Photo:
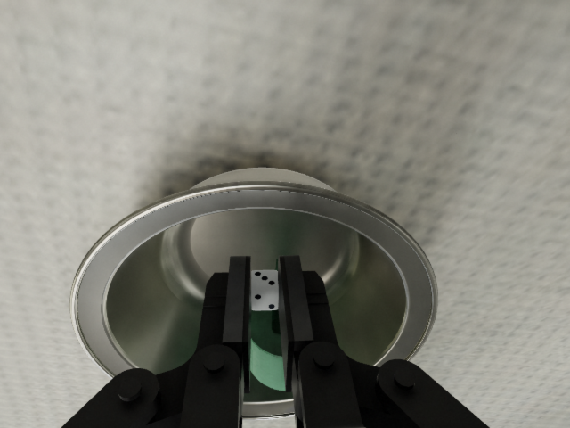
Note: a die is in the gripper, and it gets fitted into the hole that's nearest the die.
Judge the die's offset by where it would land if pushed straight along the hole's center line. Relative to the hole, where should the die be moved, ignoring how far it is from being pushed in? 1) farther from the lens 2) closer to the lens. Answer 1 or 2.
1

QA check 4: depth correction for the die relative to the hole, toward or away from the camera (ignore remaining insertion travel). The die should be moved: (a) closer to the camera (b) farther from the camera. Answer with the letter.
b

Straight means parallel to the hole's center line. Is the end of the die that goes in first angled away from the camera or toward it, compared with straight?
toward

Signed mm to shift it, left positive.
-8.8 mm
